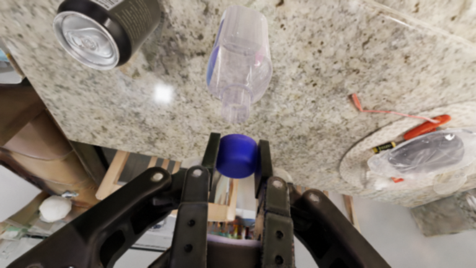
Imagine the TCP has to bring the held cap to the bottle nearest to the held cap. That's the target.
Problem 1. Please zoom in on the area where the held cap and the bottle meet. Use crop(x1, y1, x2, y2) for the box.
crop(180, 70, 290, 180)
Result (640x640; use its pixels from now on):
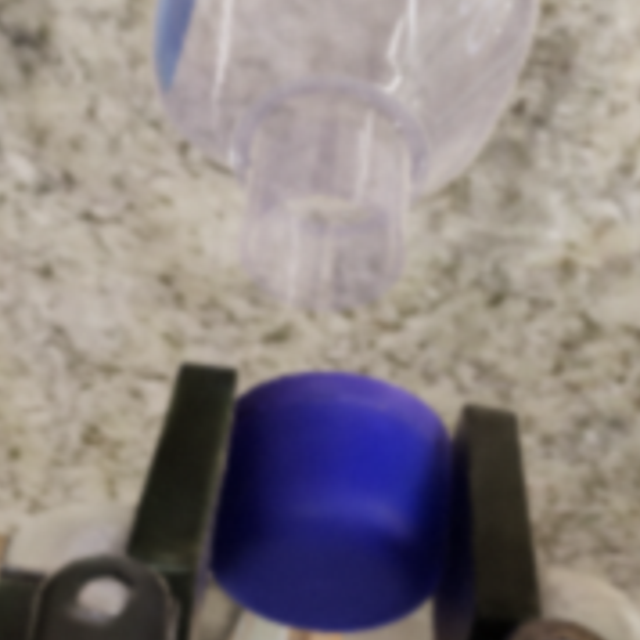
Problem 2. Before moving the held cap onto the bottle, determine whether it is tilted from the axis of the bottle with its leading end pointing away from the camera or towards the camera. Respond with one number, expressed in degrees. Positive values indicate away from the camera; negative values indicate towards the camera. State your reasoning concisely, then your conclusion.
If it were straight, the held cap would be seen about 54° from end-on
It's seen about 53° from end-on
Its rear end leans 54 - 53 = 1° towards the camera, so its leading end points away from the camera
=> 1
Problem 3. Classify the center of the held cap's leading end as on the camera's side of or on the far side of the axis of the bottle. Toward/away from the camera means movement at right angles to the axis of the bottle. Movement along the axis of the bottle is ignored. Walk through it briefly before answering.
Leading end at (335, 447), bottle at (321, 252)
Gap along the axis ≈ 33.6 mm
Pushed straight on, it lands at (348, 266)
Its miss has a component of 11.4 px away from the camera
Scale that way ≈ 4.87 px/mm
Offset = 11.4 / 4.87 = 2.3 mm
=> far side
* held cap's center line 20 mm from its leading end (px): (321, 582)
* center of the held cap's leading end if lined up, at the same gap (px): (303, 433)
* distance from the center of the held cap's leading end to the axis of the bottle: 4.8 mm
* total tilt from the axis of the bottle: 1°
